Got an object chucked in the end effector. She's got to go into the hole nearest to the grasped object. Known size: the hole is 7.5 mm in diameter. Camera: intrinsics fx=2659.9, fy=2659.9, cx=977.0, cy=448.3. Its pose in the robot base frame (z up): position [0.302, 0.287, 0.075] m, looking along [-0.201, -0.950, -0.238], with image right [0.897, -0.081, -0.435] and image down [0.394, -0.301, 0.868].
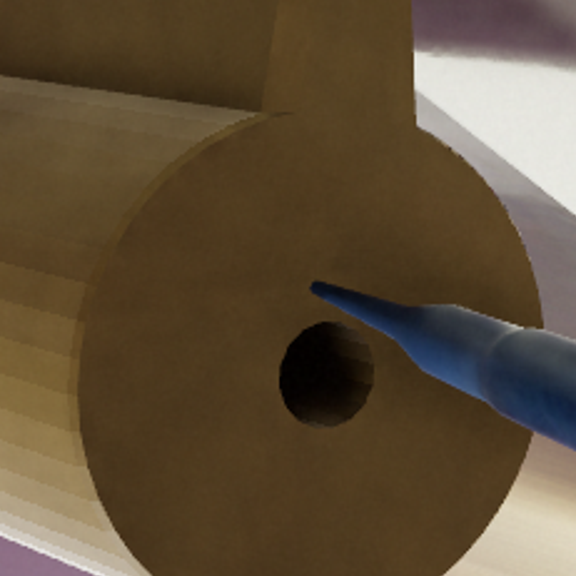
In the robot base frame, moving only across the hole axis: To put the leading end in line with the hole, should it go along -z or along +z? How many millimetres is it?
4 mm +z
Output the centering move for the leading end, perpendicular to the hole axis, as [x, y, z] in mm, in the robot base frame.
[2.9, -4.4, 4.3]
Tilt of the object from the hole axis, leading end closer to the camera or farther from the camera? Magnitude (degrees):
1.7 degrees farther
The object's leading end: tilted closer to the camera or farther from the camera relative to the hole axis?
farther
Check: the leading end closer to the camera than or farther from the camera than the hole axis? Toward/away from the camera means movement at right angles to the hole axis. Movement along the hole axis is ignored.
closer
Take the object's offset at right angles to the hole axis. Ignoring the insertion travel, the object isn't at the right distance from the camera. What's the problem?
It's too close to the camera.
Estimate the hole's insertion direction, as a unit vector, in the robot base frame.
[-0.83, -0.55, 0.00]
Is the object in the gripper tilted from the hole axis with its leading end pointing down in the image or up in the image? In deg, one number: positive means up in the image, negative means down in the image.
+5.1
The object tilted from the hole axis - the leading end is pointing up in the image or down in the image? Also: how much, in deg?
5.1 degrees up
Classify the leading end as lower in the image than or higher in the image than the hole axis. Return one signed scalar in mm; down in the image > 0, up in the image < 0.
-6
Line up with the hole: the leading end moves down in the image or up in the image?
down
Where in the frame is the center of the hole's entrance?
(327, 375)
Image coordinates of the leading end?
(316, 287)
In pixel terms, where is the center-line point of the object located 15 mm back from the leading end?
(428, 333)
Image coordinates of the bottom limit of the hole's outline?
(314, 427)
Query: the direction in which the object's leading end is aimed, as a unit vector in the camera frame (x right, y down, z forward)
[-0.66, -0.24, 0.71]
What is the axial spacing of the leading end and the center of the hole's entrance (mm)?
2
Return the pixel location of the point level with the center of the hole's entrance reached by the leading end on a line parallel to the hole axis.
(302, 284)
